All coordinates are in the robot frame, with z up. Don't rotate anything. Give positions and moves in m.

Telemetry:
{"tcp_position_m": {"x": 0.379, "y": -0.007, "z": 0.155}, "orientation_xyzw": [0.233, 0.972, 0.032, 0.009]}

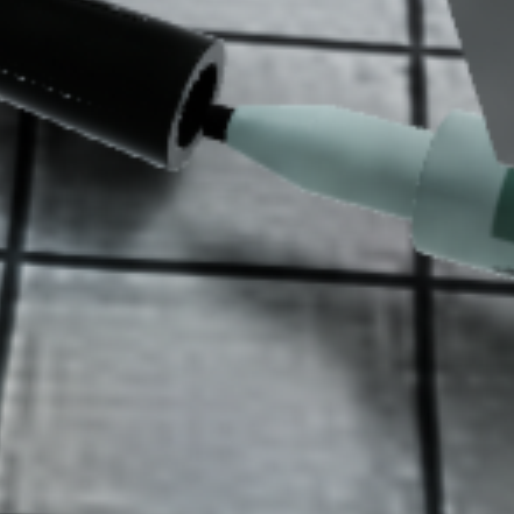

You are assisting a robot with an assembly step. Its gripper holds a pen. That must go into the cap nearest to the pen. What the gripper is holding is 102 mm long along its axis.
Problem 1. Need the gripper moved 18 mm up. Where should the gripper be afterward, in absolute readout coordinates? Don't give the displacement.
{"x": 0.379, "y": -0.007, "z": 0.173}
